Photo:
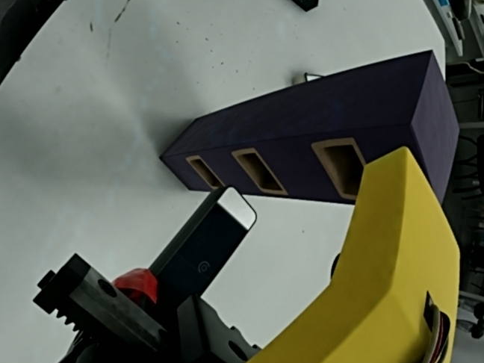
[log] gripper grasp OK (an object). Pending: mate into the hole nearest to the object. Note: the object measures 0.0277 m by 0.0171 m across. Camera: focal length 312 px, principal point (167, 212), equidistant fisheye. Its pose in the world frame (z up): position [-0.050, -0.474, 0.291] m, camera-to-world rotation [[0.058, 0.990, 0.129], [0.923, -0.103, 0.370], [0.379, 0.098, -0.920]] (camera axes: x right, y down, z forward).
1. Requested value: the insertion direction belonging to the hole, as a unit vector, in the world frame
[-0.68, 0.74, 0.00]
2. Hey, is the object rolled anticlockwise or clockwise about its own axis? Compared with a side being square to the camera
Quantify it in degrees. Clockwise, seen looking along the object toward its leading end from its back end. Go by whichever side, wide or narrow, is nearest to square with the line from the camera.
26° clockwise
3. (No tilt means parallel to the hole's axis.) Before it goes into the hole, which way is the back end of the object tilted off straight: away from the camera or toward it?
The back end is tilted 5° toward the camera.
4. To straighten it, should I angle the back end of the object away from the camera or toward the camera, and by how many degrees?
Away from the camera, 5 degrees
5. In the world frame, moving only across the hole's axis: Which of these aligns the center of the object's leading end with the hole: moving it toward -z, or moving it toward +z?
-z
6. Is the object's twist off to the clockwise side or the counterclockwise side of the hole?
counterclockwise
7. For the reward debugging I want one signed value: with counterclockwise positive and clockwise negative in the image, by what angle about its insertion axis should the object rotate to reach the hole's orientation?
-4°
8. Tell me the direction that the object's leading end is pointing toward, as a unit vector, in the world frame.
[-0.65, 0.75, -0.09]
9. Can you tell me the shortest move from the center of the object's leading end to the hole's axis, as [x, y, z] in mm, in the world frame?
[0.9, 0.8, -1.7]
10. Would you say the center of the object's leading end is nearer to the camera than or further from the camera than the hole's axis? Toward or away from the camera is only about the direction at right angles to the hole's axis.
Nearer
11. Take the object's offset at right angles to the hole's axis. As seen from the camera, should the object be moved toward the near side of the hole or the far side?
far
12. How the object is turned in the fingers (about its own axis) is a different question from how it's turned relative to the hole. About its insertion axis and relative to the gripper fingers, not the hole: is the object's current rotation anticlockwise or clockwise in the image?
clockwise
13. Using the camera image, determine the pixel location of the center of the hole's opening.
(258, 172)
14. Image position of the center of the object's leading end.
(237, 200)
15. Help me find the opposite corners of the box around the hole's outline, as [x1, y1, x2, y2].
[234, 152, 283, 190]
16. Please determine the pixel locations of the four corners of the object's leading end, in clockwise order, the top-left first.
(216, 185), (232, 183), (258, 214), (241, 214)
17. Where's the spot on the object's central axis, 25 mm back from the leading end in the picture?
(212, 232)
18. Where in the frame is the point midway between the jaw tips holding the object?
(159, 298)
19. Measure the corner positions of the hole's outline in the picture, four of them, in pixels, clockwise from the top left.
(234, 154), (254, 152), (283, 190), (262, 189)
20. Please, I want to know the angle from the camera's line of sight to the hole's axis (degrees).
63
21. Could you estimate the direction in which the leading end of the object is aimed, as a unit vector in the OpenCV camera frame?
[0.62, -0.73, 0.28]
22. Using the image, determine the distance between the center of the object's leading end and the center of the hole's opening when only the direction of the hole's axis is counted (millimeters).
23.7
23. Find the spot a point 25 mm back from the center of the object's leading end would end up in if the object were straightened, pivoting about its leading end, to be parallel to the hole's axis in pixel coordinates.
(210, 233)
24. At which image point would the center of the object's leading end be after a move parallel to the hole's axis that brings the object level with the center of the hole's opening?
(259, 171)
